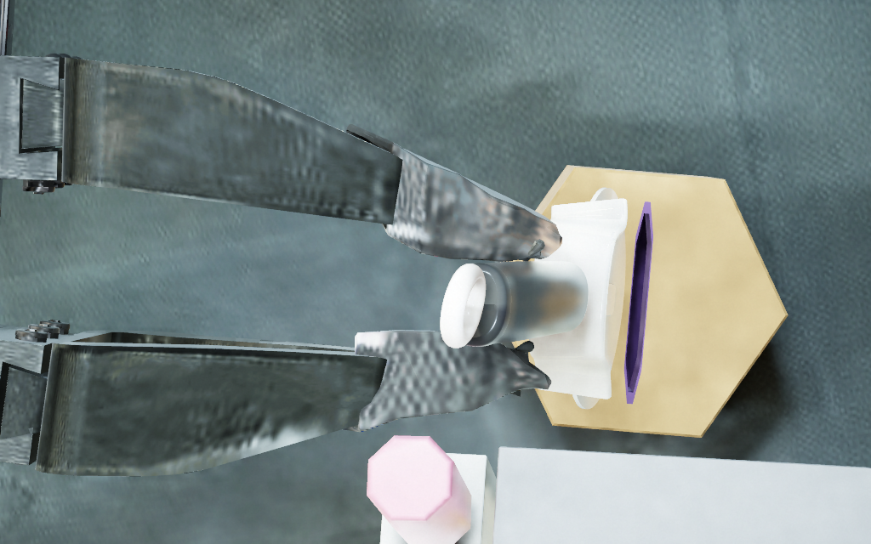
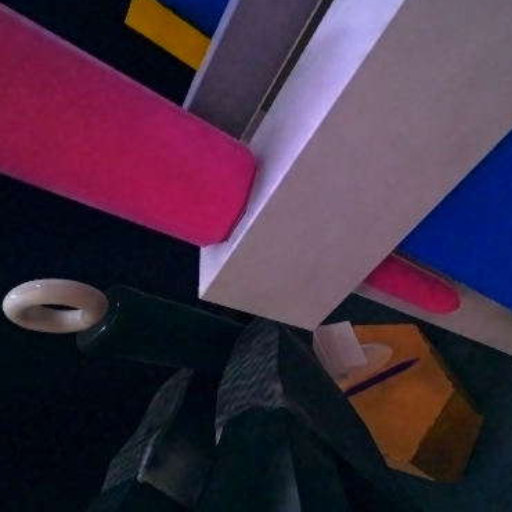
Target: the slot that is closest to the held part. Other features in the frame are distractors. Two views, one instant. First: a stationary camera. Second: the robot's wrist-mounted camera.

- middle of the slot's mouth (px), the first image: [638, 303]
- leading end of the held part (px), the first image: [622, 295]
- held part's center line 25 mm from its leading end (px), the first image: [592, 298]
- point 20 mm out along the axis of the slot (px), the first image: [647, 311]
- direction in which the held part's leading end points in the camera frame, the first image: [0.30, -0.01, 0.95]
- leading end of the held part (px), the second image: [360, 379]
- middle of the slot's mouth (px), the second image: [376, 379]
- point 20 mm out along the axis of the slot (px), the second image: [353, 359]
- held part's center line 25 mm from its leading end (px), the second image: [332, 372]
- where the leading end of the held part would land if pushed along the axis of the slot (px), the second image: [375, 392]
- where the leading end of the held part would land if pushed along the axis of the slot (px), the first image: [616, 290]
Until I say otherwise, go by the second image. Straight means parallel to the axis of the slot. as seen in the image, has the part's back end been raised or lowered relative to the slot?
it's been lowered.
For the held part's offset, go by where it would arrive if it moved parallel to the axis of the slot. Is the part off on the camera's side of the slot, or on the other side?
the camera's side
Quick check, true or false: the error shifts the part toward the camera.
True
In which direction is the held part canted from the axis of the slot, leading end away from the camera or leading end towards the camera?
away
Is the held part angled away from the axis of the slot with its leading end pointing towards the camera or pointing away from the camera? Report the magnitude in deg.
15° away
